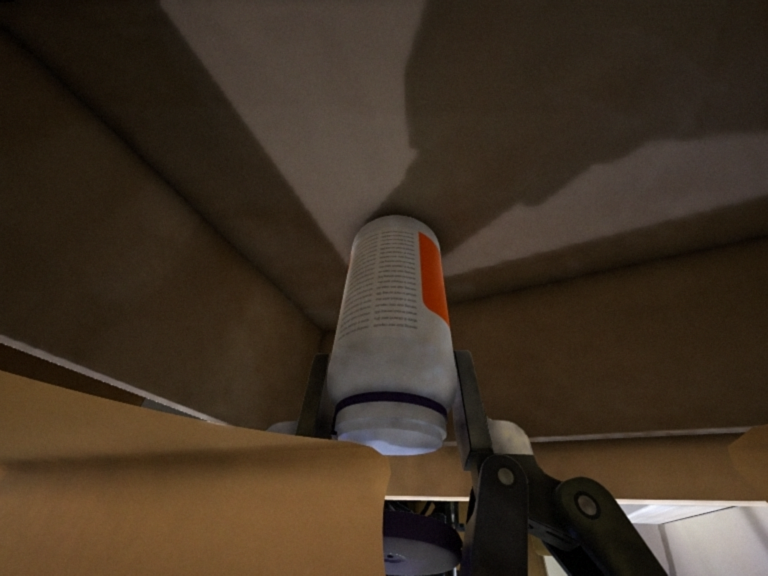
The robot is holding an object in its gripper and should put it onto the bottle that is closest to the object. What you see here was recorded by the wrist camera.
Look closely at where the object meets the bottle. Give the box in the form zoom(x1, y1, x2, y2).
zoom(280, 366, 490, 576)
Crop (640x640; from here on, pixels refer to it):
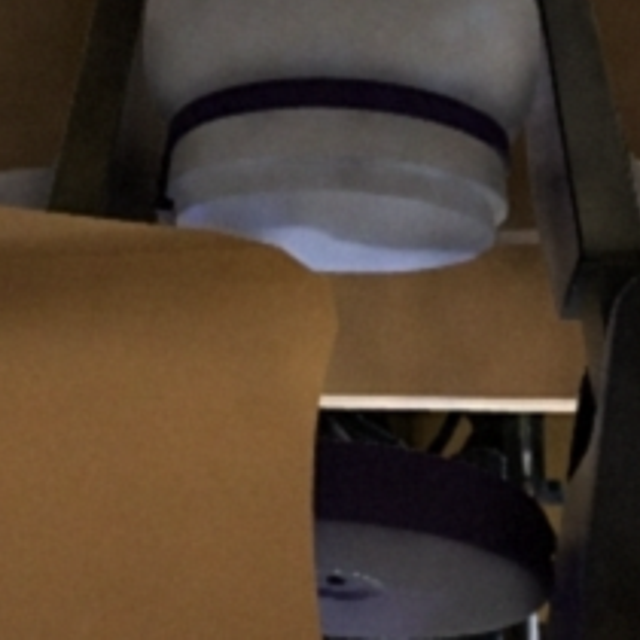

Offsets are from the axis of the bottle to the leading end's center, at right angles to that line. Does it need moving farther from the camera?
No.

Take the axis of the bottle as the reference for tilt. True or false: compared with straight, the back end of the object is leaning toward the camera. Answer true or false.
true

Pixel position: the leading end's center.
(334, 516)

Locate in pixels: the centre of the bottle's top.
(334, 238)

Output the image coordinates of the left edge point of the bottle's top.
(174, 229)

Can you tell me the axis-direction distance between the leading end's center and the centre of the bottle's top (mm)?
22.8

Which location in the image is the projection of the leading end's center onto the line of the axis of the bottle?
(324, 515)

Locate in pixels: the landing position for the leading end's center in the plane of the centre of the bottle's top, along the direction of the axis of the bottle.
(342, 245)

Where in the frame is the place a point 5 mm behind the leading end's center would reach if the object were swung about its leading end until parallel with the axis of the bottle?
(331, 590)

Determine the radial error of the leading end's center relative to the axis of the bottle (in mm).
3.2
